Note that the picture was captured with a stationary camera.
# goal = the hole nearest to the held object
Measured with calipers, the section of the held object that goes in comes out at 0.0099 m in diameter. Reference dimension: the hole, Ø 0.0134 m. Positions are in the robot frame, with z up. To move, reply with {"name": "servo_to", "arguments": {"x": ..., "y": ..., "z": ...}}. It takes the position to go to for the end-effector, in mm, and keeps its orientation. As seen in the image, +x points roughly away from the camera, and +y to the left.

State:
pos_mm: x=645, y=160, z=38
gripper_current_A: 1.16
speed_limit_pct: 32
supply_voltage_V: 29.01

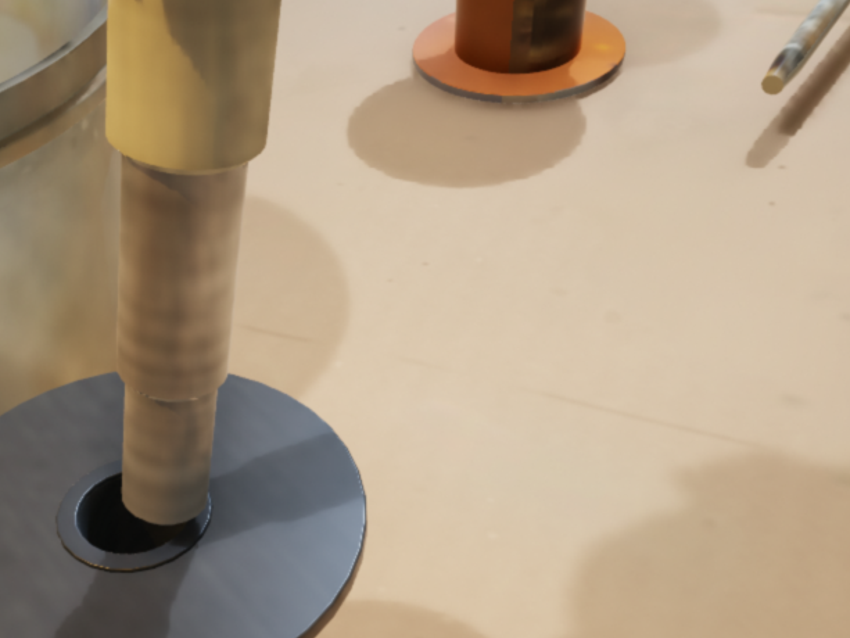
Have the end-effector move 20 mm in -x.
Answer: {"name": "servo_to", "arguments": {"x": 625, "y": 160, "z": 38}}
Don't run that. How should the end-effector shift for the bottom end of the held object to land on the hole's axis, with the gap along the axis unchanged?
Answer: {"name": "servo_to", "arguments": {"x": 648, "y": 164, "z": 38}}
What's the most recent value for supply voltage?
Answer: 29.01 V
